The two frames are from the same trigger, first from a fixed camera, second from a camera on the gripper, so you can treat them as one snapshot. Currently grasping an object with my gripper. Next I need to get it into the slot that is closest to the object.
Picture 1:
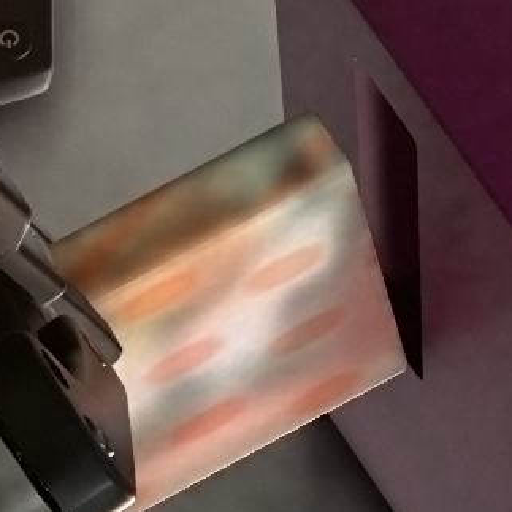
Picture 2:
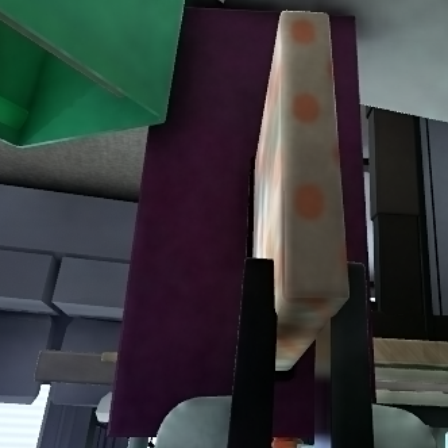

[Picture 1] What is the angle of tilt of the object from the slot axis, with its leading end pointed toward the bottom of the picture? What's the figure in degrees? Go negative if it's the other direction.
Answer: -1

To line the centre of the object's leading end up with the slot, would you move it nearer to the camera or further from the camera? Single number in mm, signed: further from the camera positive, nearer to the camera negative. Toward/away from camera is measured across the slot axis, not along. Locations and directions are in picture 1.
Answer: 0.1

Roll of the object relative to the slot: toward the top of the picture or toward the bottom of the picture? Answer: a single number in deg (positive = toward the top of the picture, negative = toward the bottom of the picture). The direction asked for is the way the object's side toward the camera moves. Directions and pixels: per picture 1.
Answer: 1

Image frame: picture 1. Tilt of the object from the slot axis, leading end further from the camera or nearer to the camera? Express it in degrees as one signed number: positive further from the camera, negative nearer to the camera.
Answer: -7

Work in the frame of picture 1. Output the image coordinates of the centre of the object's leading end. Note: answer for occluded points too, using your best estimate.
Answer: [363, 242]

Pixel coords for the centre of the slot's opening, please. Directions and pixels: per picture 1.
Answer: [390, 226]

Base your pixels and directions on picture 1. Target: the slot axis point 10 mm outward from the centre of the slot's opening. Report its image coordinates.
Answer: [331, 257]

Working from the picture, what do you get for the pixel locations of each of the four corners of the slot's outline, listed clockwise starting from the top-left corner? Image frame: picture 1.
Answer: [354, 53], [417, 142], [423, 384], [365, 301]

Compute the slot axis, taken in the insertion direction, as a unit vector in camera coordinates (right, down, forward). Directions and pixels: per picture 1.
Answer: [0.84, -0.46, 0.29]

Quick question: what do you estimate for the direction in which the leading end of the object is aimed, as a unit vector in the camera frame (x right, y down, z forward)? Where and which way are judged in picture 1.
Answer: [0.85, -0.49, 0.17]

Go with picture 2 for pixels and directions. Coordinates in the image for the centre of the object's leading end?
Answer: [271, 255]

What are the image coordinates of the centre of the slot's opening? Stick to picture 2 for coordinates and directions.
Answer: [271, 258]

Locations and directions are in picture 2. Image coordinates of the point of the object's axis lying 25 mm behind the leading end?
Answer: [277, 227]

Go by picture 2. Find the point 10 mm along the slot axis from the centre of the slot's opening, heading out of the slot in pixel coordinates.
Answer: [272, 252]

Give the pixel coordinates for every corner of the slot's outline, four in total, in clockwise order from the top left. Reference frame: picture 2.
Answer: [250, 155], [297, 156], [297, 381], [240, 381]

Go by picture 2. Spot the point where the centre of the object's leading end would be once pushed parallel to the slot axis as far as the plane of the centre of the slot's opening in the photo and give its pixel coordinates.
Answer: [270, 258]

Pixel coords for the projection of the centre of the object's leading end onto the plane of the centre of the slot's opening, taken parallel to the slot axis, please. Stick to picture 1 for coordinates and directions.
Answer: [391, 227]
